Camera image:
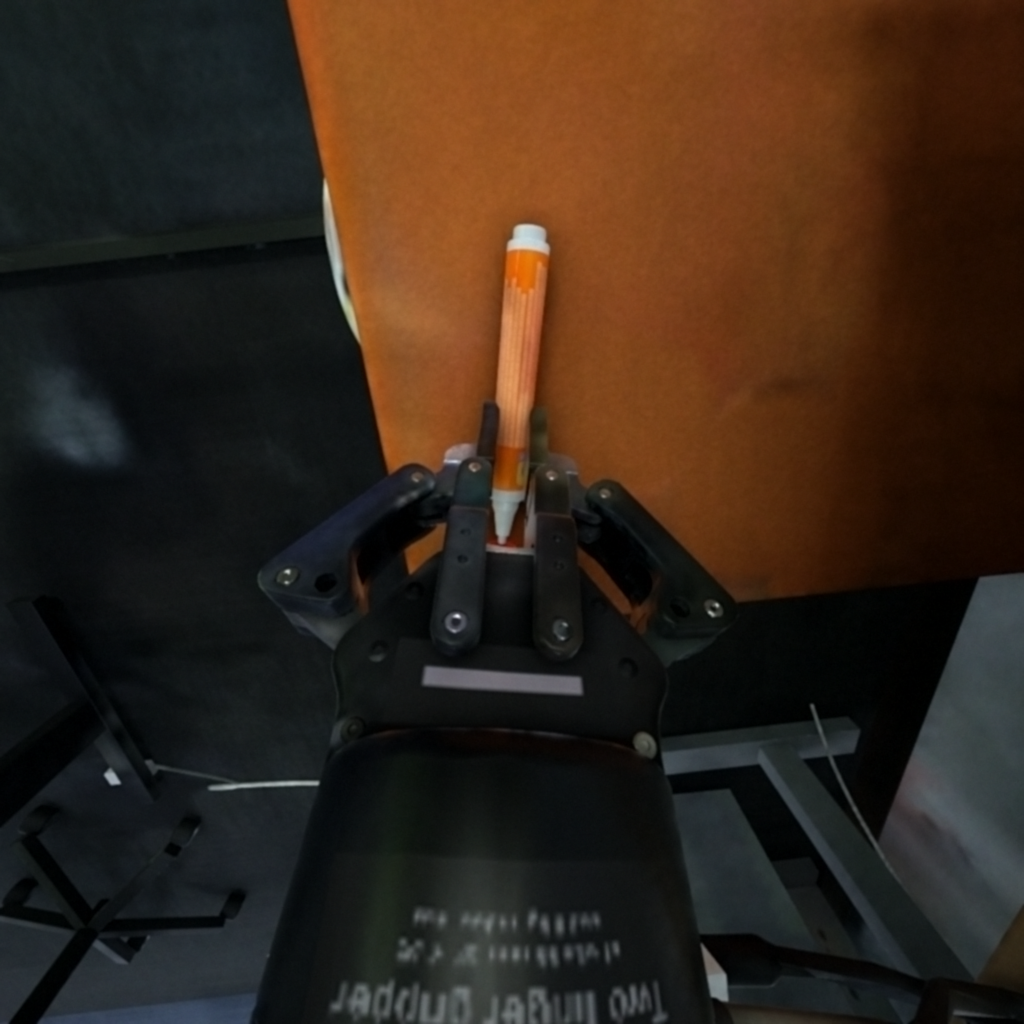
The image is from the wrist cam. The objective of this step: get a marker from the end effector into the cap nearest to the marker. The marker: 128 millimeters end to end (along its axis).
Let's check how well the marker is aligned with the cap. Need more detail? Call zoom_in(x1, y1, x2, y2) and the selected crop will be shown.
zoom_in(460, 480, 560, 580)
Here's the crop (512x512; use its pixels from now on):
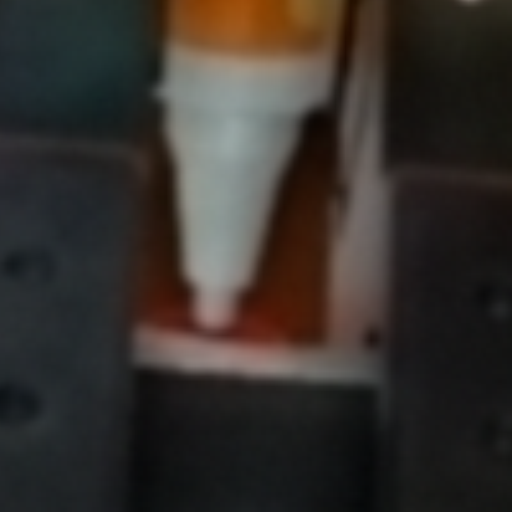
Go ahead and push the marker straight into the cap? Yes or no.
Yes. It's lined up and straight, so push it straight in.
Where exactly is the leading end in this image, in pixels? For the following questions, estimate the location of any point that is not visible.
(214, 324)
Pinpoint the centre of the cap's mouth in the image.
(212, 342)
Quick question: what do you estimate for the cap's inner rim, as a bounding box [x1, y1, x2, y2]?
[146, 313, 278, 372]
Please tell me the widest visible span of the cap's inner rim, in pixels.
132
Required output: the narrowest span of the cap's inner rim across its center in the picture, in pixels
57
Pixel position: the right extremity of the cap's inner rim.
(279, 348)
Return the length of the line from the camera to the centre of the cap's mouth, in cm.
19.0 cm
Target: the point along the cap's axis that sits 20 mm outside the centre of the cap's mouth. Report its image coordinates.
(232, 146)
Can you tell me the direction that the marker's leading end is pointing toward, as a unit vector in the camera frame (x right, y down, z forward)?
[-0.09, 0.93, 0.35]
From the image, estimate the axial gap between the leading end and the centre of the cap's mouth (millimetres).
2.5
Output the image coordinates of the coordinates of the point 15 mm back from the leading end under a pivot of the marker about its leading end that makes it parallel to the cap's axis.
(228, 177)
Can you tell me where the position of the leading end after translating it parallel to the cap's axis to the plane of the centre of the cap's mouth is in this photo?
(211, 349)
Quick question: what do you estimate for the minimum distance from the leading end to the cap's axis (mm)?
1.6
